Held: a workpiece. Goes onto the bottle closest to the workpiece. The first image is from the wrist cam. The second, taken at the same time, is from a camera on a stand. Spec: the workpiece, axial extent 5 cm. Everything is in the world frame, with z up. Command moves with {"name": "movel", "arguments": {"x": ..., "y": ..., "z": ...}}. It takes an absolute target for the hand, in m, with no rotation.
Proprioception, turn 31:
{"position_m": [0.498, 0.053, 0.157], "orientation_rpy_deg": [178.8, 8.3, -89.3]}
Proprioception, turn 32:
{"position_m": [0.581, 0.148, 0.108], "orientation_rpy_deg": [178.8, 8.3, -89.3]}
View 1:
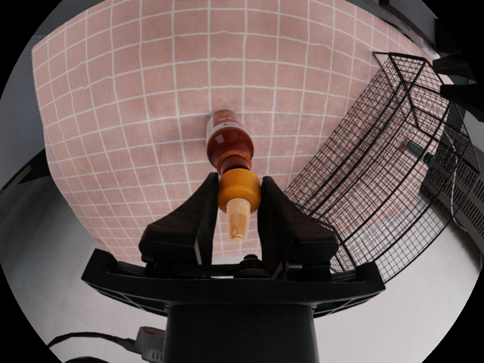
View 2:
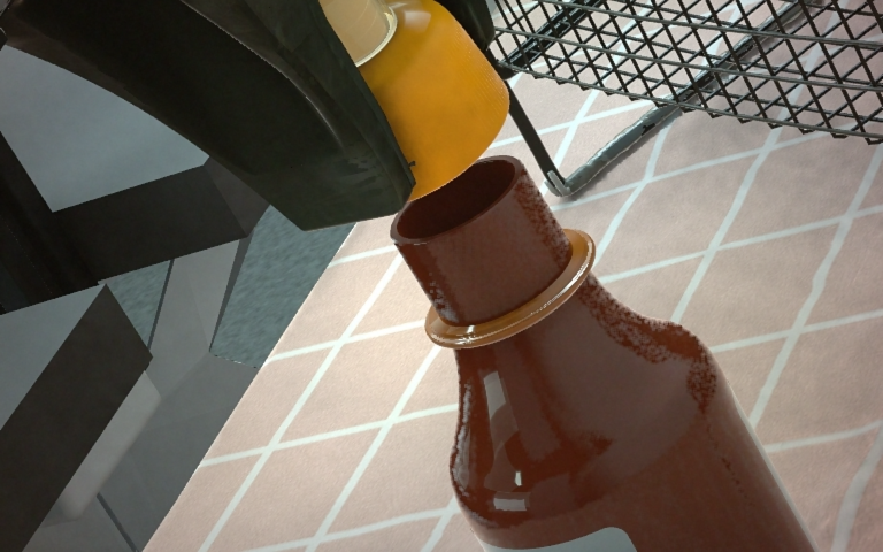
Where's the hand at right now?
[0.581, 0.148, 0.108]
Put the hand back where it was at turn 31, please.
{"name": "movel", "arguments": {"x": 0.498, "y": 0.053, "z": 0.157}}
